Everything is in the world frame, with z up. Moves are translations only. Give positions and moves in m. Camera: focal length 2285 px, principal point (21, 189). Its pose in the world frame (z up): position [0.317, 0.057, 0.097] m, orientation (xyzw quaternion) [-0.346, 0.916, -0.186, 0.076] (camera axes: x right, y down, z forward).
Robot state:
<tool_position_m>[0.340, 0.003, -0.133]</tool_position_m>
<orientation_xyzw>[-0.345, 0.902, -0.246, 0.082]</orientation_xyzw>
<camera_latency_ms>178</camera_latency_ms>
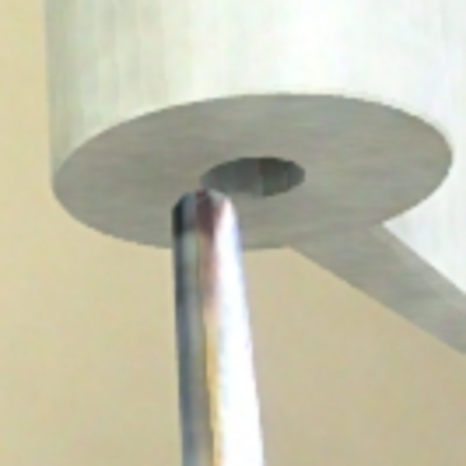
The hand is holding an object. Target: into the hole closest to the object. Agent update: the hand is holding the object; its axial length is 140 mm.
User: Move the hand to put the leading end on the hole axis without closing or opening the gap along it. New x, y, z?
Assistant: [0.335, -0.001, -0.142]
